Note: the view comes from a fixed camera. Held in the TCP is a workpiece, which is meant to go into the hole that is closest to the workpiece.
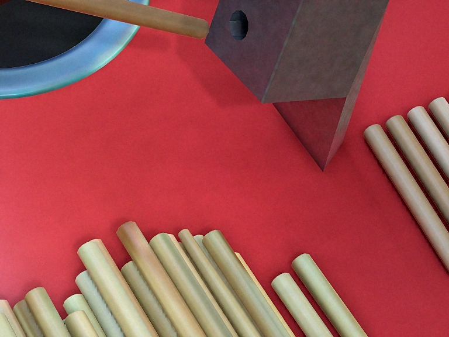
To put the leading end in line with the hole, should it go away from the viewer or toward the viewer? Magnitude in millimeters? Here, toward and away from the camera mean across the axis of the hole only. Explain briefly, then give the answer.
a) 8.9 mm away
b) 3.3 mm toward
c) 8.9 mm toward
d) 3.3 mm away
Leading end at (201, 29), hole at (238, 25)
Gap along the axis ≈ 8.7 mm
Pushed straight in, it lands at (222, 28)
Its miss has a component of 16.4 px away from the viewer
Scale that way ≈ 1.85 px/mm
Offset = 16.4 / 1.85 = 8.9 mm
=> c
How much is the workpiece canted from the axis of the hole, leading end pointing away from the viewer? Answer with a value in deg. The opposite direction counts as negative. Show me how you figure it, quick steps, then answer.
If it were straight, the workpiece would be seen about 53° from end-on
It's seen about 35° from end-on
Its tail end leans 53 - 35 = 18° toward the viewer, so its leading end points away from the viewer
=> +18
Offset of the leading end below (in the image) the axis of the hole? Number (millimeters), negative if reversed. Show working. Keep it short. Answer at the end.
Leading end at (201, 29), hole at (238, 25)
Gap along the axis ≈ 8.7 mm
Pushed straight in, it lands at (222, 28)
Its miss has a component of 3.0 px toward the bottom of the picture
Scale that way ≈ 3.03 px/mm
Offset = 3.0 / 3.03 = 1.0 mm
=> +1.0
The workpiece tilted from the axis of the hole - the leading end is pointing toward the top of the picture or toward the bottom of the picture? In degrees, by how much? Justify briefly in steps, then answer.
Leading end at (201, 29)
50 mm back along its center line: (106, 6)
If it were straight, that would be at (70, 33)
The difference has a component of 25.0 px toward the top of the picture
At about 3.34 px/mm, that's 25.0 / 3.34 = 7.5 mm
Its tail end leans asin(7.5 / 50) = 9° that way, so its leading end points toward the bottom of the picture
=> 9 deg down
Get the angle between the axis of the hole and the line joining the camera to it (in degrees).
52
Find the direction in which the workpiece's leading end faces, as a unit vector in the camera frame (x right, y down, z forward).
[0.55, 0.04, 0.83]
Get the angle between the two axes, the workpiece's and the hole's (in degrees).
21
